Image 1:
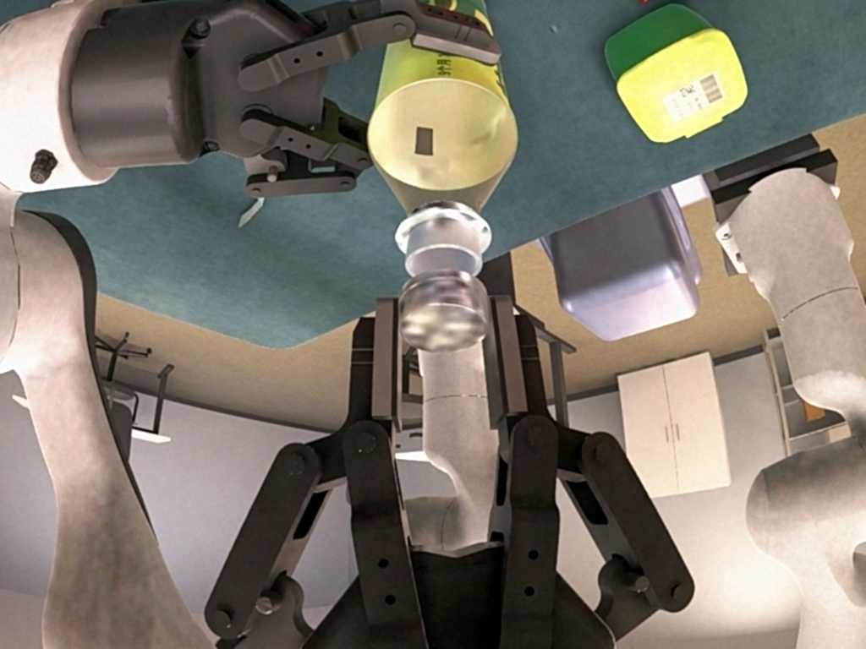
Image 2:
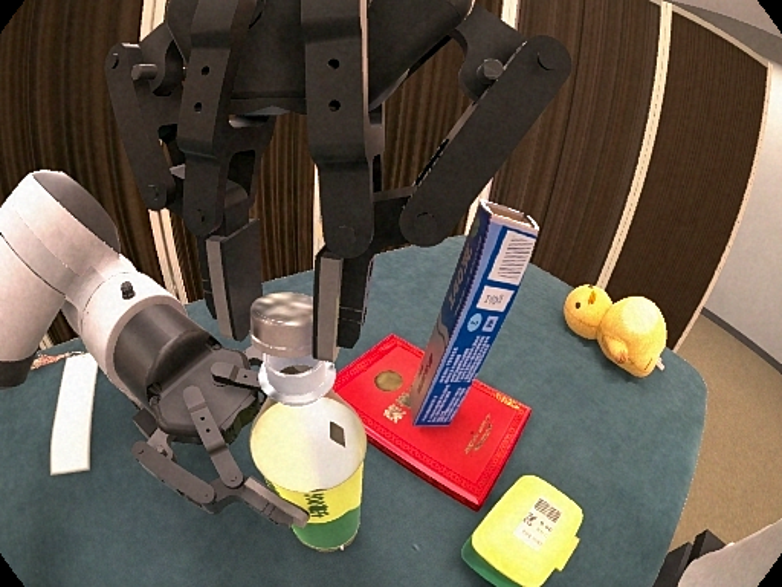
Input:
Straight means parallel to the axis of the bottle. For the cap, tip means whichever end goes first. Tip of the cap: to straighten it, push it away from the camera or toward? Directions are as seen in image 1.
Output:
Toward
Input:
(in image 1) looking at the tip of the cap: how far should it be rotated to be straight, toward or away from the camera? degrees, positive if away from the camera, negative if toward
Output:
-12°
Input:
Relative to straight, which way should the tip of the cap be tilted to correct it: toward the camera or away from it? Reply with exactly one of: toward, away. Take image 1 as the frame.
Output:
toward
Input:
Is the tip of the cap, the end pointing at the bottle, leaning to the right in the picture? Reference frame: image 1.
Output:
No
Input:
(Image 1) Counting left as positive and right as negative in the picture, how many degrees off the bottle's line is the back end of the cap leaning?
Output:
-2°
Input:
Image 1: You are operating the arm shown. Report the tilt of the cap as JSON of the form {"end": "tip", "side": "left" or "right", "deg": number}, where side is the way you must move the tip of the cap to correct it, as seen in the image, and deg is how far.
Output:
{"end": "tip", "side": "right", "deg": 2}
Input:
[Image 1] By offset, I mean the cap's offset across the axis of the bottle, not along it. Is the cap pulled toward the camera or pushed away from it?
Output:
pushed
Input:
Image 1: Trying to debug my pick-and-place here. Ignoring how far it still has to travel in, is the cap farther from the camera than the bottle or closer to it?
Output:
Farther
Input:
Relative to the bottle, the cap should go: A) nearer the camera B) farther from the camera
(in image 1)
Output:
A
